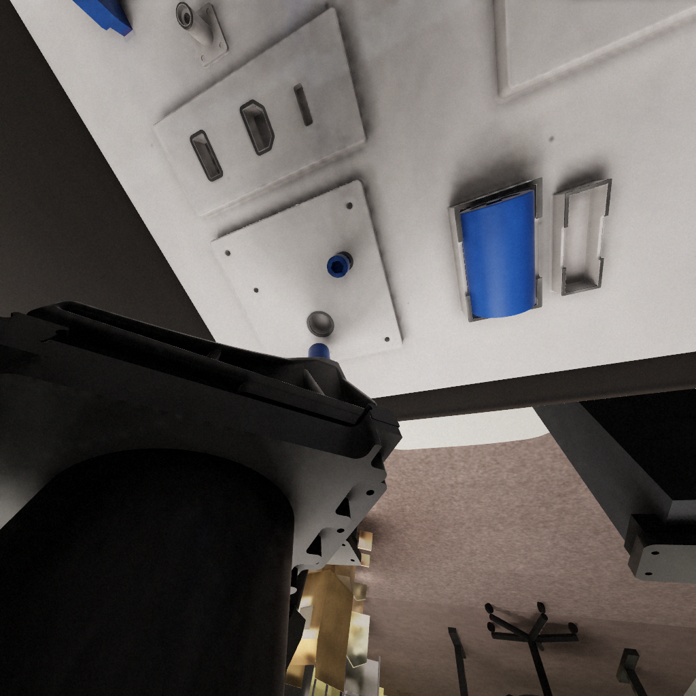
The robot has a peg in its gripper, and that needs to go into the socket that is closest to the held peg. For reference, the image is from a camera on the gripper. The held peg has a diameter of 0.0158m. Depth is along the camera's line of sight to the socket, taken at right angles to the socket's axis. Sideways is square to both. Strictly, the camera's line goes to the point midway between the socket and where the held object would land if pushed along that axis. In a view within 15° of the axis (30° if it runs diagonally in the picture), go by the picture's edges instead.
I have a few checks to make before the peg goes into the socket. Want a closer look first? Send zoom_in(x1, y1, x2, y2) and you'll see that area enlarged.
zoom_in(280, 290, 380, 390)
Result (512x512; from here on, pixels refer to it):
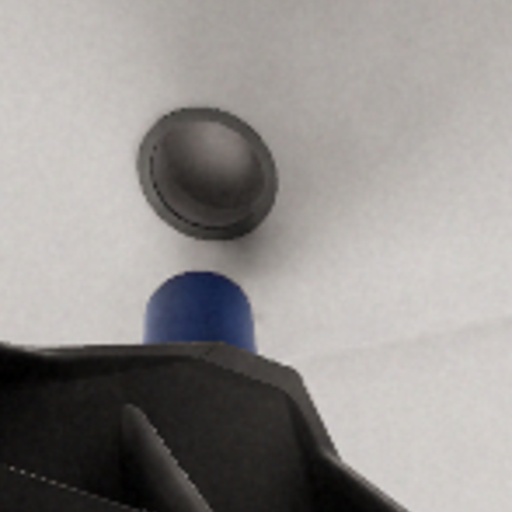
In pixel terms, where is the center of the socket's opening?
(206, 175)
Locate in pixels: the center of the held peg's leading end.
(198, 318)
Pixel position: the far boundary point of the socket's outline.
(180, 219)
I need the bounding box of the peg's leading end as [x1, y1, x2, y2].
[144, 269, 253, 365]
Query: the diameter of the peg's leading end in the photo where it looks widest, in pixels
109
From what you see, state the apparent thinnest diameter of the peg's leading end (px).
96
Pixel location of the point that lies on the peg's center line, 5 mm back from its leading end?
(199, 334)
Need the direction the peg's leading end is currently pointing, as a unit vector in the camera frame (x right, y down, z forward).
[-0.12, -0.44, 0.89]
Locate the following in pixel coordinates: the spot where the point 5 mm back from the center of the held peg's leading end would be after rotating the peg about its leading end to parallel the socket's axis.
(189, 335)
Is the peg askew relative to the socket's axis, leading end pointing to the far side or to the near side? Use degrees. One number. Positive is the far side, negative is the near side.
10.6
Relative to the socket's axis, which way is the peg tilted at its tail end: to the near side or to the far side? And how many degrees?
10.6° to the near side
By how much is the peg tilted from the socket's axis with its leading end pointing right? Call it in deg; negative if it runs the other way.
-13.3
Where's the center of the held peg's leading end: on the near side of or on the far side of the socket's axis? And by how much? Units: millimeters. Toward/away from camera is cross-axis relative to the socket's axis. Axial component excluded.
15 mm to the far side
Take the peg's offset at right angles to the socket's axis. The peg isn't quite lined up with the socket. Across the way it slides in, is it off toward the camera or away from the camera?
away
